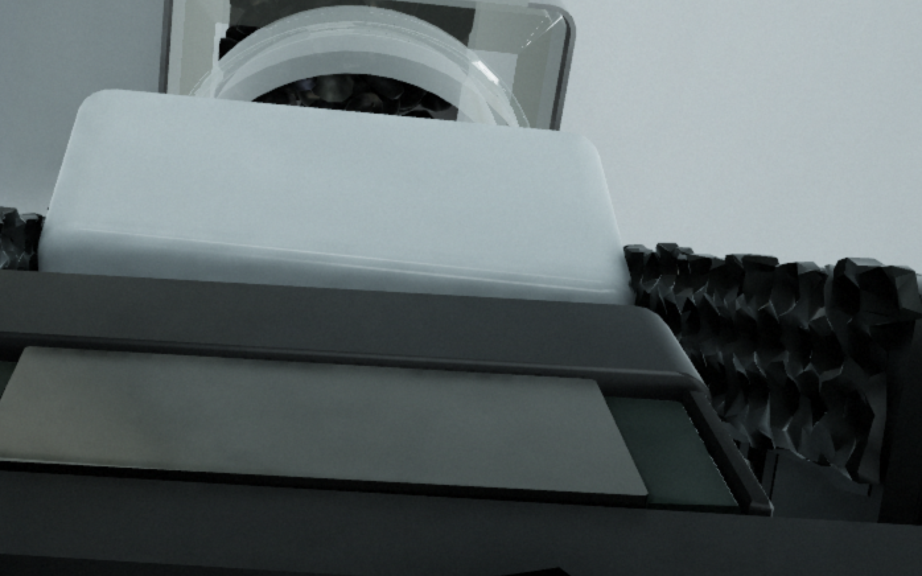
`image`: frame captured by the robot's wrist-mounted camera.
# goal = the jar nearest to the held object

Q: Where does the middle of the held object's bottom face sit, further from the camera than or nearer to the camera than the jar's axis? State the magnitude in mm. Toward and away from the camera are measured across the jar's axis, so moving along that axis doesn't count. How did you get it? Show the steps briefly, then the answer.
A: Leading end at x=315, y=299, jar at x=348, y=237
Gap along the axis ≈ 12.1 mm
Pushed straight on, it lands at x=318, y=257
Its miss has a component of 21.0 px further from the camera
Scale that way ≈ 6.79 px/mm
Offset = 21.0 / 6.79 = 3.1 mm
Answer: 3.1 mm further

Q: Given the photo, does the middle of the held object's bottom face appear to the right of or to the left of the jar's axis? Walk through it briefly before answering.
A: Leading end at x=315, y=299, jar at x=348, y=237
Gap along the axis ≈ 12.1 mm
Pushed straight on, it lands at x=318, y=257
Its miss has a component of 29.7 px to the left
Scale that way ≈ 7.49 px/mm
Offset = 29.7 / 7.49 = 4.0 mm
Answer: Left

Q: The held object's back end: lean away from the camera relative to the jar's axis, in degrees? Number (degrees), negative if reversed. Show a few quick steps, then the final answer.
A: Leading end at x=315, y=299
10 mm back along its center line: x=313, y=359
If it were straight, that would be at x=313, y=340
The difference has a component of 21.3 px further from the camera
At about 7.46 px/mm, that's 21.3 / 7.46 = 2.9 mm
Its back end leans asin(2.9 / 10) = 17° that way, so its leading end points nearer to the camera
Answer: 17
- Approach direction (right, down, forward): [0.08, -0.32, 0.94]
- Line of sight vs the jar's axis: 25°
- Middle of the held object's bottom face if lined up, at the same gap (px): x=348, y=279
